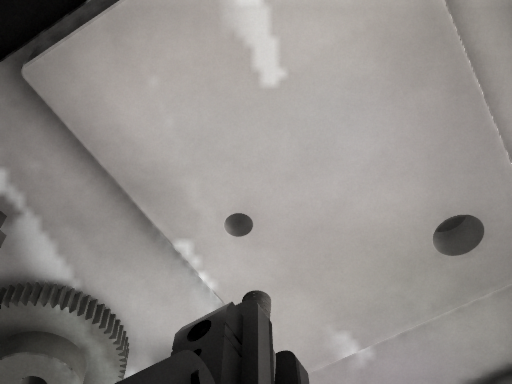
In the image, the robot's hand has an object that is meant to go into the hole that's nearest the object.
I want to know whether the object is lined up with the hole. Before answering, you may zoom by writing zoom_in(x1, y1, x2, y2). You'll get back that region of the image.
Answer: zoom_in(180, 180, 330, 330)
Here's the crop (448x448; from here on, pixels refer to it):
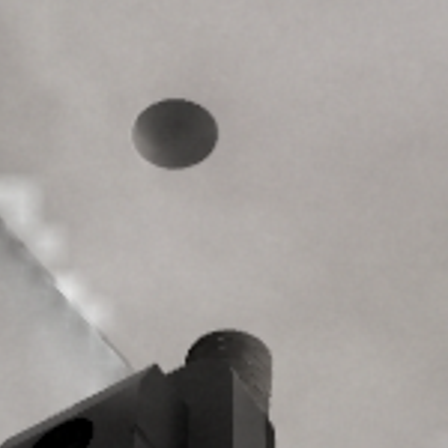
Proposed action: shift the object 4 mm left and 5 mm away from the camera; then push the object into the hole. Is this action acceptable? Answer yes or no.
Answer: No. That move goes the wrong way. Swing the object's tail end 7 degrees right and 3 degrees away from the camera, pivoting on its leading end. Shift the object 4 mm left and 5 mm toward the camera. Then guide it straight in.
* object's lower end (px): (229, 362)
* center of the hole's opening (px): (174, 135)
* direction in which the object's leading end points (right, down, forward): [0.08, -0.50, 0.86]
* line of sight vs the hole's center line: 36 degrees
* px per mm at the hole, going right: 9.4
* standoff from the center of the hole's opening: 30 mm
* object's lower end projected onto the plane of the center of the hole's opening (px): (215, 171)
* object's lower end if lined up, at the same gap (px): (182, 323)
